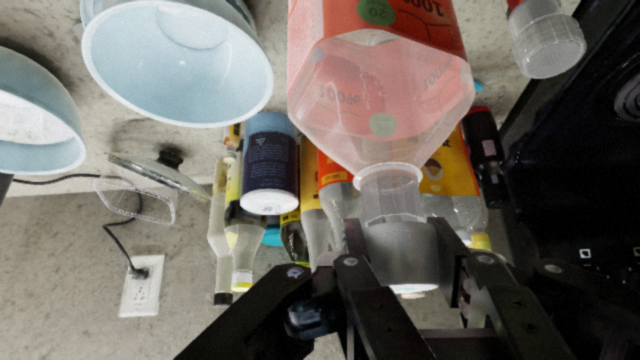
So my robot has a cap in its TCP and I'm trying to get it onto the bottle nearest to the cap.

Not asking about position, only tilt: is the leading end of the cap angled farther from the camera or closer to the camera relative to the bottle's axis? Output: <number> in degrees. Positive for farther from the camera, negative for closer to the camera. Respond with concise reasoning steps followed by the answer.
Leading end at (395, 231)
20 mm back along its center line: (401, 280)
If it were straight, that would be at (402, 279)
The difference has a component of 0.5 px farther from the camera
At about 0.49 px/mm, that's 0.5 / 0.49 = 1.0 mm
Its tail end leans asin(1.0 / 20) = 3° that way, so its leading end points closer to the camera
Answer: -3
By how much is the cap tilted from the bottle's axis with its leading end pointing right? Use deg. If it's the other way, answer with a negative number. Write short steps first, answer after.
Leading end at (395, 231)
20 mm back along its center line: (401, 280)
If it were straight, that would be at (402, 279)
The difference has a component of 0.8 px left
At about 2.54 px/mm, that's 0.8 / 2.54 = 0.3 mm
Its tail end leans asin(0.3 / 20) = 1° that way, so its leading end points right
Answer: 1
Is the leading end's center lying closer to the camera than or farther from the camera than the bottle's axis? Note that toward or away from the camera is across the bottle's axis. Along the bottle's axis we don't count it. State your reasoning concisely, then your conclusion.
Leading end at (395, 231), bottle at (393, 224)
Gap along the axis ≈ 5.7 mm
Pushed straight on, it lands at (394, 219)
Its miss has a component of 4.7 px closer to the camera
Scale that way ≈ 0.76 px/mm
Offset = 4.7 / 0.76 = 6.2 mm
Answer: closer
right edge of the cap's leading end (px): (435, 228)
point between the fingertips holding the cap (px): (391, 237)
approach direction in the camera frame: [-0.04, -0.90, 0.44]
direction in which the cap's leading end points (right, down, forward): [-0.03, -0.92, 0.39]
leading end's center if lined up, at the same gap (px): (394, 236)
